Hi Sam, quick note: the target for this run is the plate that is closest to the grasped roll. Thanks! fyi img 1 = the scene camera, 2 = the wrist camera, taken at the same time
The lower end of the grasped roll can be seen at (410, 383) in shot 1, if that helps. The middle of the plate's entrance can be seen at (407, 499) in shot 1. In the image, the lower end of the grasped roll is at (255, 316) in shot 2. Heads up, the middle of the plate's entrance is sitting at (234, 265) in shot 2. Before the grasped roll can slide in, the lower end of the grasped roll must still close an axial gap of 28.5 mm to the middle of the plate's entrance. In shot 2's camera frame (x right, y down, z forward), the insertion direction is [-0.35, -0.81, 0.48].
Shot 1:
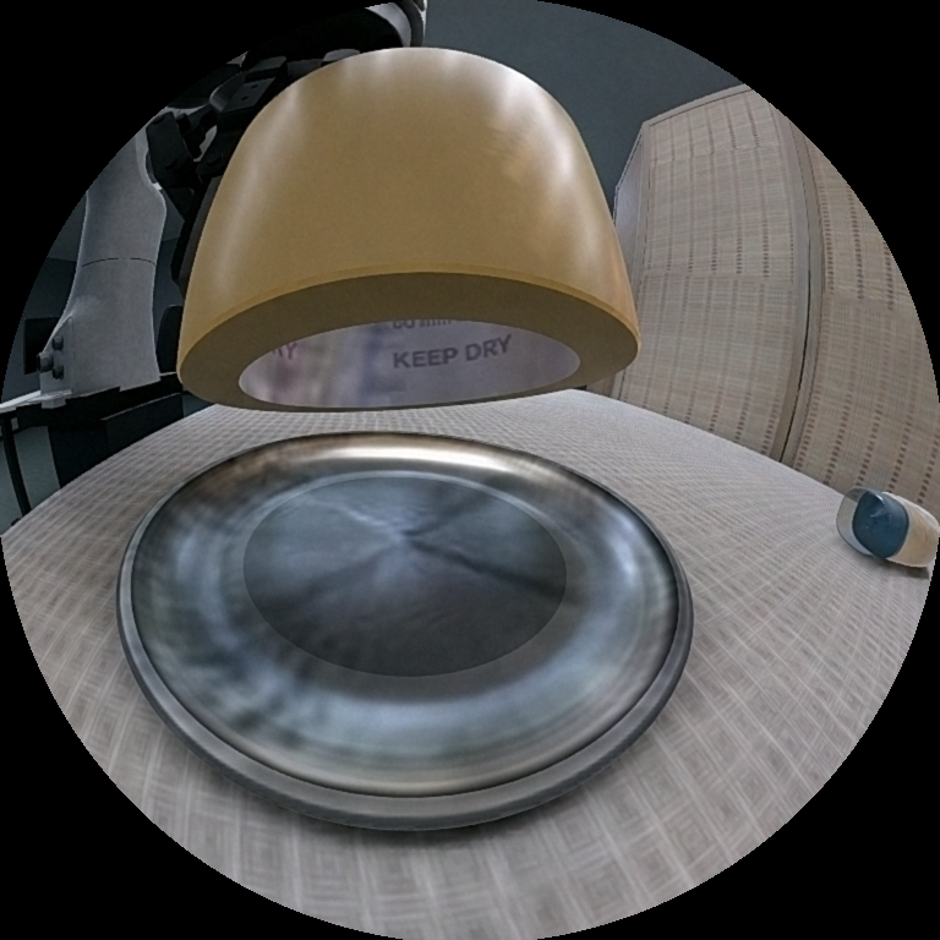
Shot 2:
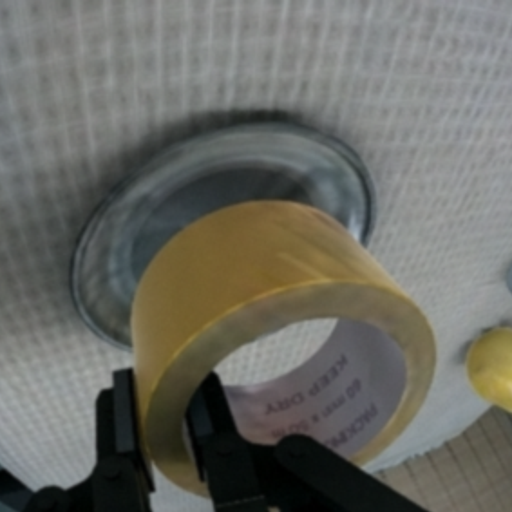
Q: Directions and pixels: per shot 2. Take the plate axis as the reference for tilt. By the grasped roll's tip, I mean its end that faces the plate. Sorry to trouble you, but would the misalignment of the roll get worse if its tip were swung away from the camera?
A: Yes
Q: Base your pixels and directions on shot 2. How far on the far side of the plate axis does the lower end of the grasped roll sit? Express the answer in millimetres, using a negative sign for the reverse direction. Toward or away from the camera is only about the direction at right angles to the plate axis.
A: -1
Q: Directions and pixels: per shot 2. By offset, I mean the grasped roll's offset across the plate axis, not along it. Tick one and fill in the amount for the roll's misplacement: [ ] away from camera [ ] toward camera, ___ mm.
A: Toward camera, 1 mm
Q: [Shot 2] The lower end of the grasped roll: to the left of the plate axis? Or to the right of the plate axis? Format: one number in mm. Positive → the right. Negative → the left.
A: -1
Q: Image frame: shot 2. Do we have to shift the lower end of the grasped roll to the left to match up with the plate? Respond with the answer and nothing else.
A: no
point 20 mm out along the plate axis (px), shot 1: (412, 420)
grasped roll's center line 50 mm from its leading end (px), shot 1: (407, 211)
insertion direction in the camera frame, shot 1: [-0.12, 0.93, 0.34]
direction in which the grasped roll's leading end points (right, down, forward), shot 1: [0.07, 1.00, 0.07]
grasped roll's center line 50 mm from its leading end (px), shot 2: (296, 407)
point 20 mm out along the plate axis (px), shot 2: (250, 300)
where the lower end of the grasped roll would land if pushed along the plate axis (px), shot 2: (232, 264)
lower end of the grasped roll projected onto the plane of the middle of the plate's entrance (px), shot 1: (402, 497)
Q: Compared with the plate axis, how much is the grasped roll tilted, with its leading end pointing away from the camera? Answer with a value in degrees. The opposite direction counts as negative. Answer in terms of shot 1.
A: -18
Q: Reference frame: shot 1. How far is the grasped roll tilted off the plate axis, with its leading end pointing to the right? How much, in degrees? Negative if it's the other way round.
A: +8
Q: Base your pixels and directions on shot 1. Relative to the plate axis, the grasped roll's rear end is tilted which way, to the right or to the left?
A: left
